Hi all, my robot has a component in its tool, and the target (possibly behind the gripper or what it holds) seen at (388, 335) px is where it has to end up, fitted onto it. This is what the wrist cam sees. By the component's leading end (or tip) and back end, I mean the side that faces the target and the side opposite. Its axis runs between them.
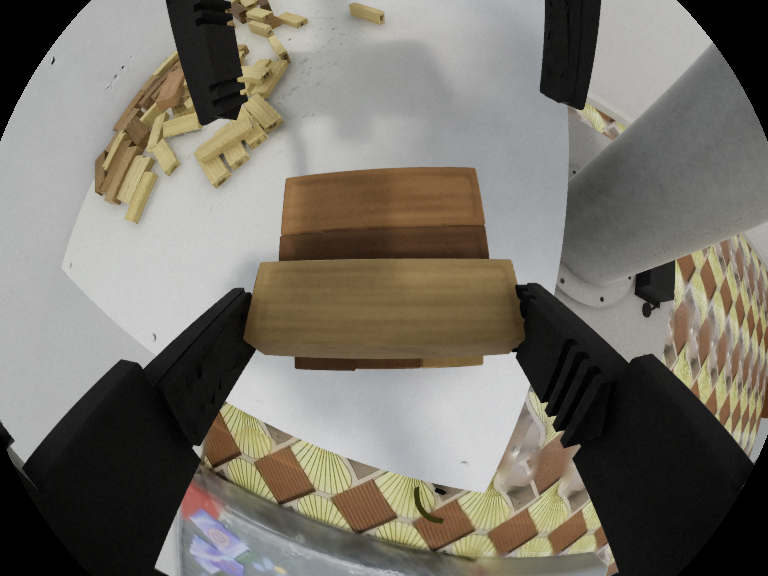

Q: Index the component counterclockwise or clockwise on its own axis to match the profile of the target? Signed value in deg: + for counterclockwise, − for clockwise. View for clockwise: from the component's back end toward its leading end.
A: 1.3
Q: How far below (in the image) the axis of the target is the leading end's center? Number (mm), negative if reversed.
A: -4.5
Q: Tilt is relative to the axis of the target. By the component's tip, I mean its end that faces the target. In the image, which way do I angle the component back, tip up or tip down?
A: Tip up
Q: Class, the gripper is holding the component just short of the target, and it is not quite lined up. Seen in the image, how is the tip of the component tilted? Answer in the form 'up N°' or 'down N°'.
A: down 19.8°
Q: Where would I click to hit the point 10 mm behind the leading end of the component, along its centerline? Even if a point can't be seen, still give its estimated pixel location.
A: (384, 303)
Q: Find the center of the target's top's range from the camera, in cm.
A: 9.5 cm
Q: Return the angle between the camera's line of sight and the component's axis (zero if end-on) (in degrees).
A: 22.3°
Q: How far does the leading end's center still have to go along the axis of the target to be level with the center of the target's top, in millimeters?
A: Hard to tell from nearly end-on: roughly 10 to 21 mm. A side view would help.
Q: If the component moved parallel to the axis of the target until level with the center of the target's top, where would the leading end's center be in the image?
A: (387, 321)
